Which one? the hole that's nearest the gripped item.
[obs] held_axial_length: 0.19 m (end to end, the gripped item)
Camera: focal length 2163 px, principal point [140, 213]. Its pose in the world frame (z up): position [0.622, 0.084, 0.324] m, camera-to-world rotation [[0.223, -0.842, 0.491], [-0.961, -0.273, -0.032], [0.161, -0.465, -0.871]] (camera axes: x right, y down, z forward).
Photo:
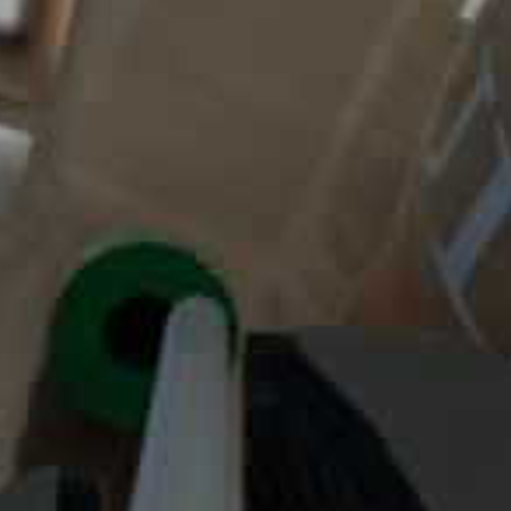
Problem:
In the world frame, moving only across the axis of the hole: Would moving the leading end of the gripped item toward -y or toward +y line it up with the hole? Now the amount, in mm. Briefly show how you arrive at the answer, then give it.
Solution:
Move to the right ≈ -6.5 mm, along [0.23, -0.96, 0.14]
Move toward the bottom of the picture ≈ 3.4 mm, along [-0.82, -0.27, -0.50]
y: -6.5 × -0.96 + 3.4 × -0.27 = 5.3 mm
Answer: 5.3 mm +y
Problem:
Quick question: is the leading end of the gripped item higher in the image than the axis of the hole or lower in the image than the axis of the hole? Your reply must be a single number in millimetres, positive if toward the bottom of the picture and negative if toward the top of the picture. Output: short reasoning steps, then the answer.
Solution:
Leading end at [197, 324], hole at [144, 336]
Gap along the axis ≈ 17.9 mm
Pushed straight in, it lands at [191, 312]
Its miss has a component of 24.0 px toward the top of the picture
Scale that way ≈ 7.15 px/mm
Offset = 24.0 / 7.15 = 3.4 mm
Answer: -3.4
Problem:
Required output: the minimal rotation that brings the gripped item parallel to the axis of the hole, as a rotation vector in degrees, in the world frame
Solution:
[2, 2, 1]
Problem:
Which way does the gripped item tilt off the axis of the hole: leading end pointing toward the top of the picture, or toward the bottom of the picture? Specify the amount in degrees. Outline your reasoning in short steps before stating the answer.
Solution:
Leading end at [197, 324]
50 mm back along its center line: [193, 375]
If it were straight, that would be at [219, 368]
The difference has a component of 7.1 px toward the bottom of the picture
At about 9.21 px/mm, that's 7.1 / 9.21 = 0.8 mm
Its tail end leans asin(0.8 / 50) = 1° that way, so its leading end points toward the top of the picture
Answer: 1 degree up
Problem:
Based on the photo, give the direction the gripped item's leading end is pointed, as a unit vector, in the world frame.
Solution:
[0.55, -0.05, -0.84]
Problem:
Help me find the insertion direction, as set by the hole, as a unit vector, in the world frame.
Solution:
[0.52, 0.00, -0.85]
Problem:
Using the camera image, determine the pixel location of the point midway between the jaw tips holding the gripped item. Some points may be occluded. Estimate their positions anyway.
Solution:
[179, 494]
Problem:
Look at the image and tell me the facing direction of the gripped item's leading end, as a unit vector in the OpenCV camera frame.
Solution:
[0.03, -0.06, 1.00]
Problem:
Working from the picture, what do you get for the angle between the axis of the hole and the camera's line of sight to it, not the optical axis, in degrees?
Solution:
6
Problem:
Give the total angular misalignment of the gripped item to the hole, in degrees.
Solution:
3
